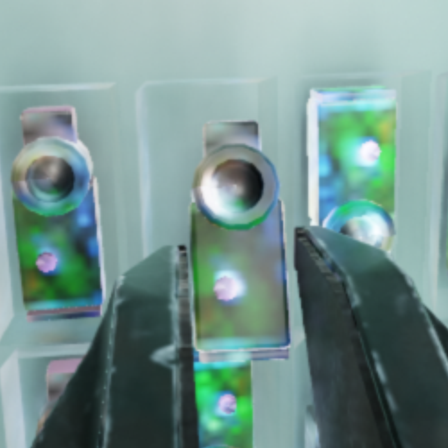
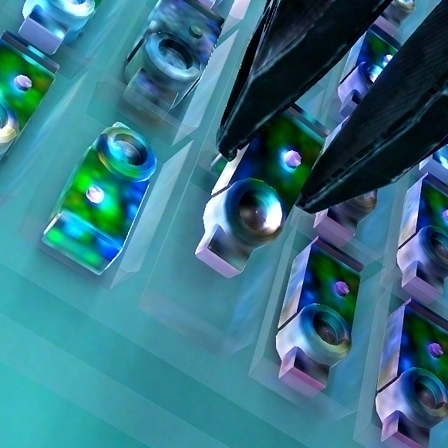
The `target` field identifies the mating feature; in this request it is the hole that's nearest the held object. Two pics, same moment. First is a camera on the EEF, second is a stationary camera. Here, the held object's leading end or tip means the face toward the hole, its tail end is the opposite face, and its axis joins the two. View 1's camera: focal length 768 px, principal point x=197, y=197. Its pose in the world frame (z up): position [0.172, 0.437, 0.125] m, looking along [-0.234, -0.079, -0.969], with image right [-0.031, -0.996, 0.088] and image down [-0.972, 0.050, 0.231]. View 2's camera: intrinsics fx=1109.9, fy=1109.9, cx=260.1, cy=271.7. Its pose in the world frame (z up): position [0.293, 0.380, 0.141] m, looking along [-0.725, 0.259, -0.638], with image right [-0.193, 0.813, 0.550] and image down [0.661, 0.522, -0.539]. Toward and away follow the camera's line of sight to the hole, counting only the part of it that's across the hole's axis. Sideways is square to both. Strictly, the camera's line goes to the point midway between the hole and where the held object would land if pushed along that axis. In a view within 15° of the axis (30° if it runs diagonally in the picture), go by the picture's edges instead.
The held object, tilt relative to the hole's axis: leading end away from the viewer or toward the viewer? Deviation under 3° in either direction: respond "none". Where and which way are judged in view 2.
Away
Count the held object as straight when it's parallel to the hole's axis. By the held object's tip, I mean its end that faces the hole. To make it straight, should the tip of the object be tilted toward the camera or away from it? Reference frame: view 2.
The tip should be tilted 21° toward the camera.
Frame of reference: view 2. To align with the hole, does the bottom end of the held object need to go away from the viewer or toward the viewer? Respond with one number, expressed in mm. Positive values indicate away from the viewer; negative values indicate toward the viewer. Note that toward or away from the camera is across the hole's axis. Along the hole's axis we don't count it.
-1.3
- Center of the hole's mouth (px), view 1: x=210, y=210
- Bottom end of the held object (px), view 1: x=234, y=240
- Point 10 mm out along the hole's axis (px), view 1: x=217, y=227
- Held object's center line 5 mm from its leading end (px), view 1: x=237, y=237
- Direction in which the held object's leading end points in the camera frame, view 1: [-0.01, 0.15, 0.99]
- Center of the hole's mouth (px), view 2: x=226, y=241
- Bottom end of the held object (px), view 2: x=248, y=195
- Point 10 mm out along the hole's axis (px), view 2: x=255, y=210
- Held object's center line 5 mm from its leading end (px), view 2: x=261, y=187
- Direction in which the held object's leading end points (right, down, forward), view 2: [-0.48, 0.22, 0.85]
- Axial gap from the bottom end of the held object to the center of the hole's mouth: 10.4 mm
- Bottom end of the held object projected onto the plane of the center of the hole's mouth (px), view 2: x=217, y=227
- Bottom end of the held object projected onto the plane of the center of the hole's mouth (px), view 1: x=225, y=221
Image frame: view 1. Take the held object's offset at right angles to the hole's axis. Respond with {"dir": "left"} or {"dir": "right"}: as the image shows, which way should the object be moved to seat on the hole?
{"dir": "left"}
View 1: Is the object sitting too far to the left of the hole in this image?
No
